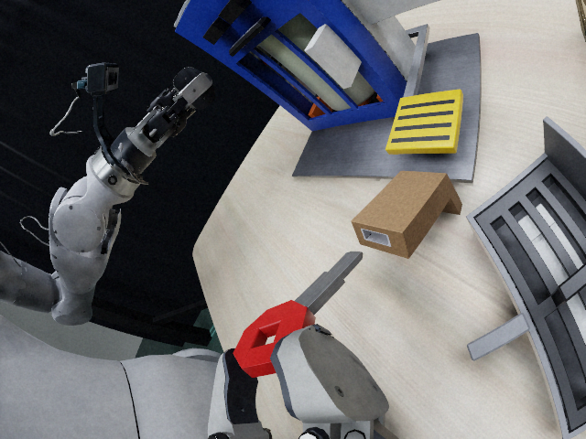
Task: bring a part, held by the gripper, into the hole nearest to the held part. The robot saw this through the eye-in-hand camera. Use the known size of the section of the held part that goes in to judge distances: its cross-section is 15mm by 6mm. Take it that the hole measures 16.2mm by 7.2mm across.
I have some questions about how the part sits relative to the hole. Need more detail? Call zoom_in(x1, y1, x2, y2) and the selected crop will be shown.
zoom_in(270, 180, 410, 320)
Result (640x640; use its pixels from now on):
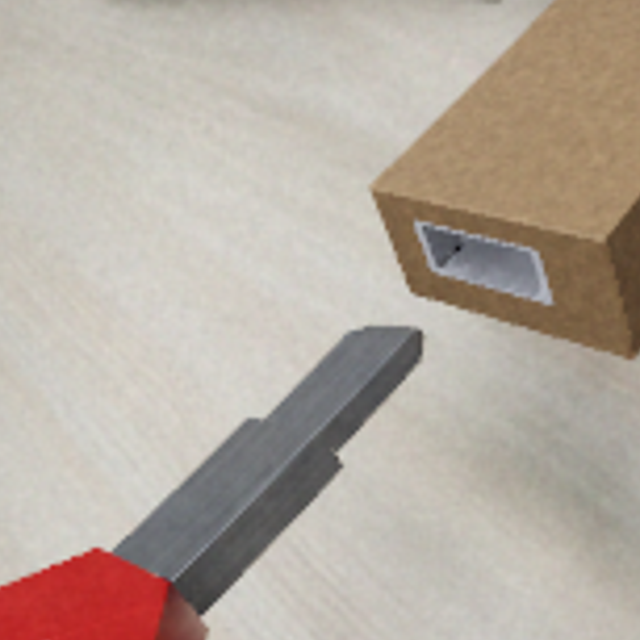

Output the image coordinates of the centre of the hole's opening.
(481, 261)

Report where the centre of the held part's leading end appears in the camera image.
(398, 329)

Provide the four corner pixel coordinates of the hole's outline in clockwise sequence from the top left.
(420, 224), (530, 251), (545, 300), (437, 270)

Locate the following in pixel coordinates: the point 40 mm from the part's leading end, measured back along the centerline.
(174, 563)

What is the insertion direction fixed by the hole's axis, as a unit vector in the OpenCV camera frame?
[0.71, -0.59, 0.37]

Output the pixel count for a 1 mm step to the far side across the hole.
4.7

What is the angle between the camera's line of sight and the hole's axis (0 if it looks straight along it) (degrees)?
58°

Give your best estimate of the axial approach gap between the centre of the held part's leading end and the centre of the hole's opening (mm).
6.1 mm

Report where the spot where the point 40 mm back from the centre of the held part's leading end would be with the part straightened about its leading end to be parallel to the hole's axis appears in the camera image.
(171, 560)

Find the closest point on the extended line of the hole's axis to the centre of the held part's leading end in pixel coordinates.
(451, 295)

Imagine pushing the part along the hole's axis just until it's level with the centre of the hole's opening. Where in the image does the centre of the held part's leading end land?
(427, 298)

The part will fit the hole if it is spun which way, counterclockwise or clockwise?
clockwise

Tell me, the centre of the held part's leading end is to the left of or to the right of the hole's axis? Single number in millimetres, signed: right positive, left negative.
-1.8

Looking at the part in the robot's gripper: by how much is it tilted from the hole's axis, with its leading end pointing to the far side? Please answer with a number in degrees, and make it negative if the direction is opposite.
0

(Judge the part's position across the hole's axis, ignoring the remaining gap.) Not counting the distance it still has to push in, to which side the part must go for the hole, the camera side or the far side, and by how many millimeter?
To the camera side, 14.8 mm.

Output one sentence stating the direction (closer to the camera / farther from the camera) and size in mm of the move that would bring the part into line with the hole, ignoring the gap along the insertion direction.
Move it 14.8 mm closer to the camera.
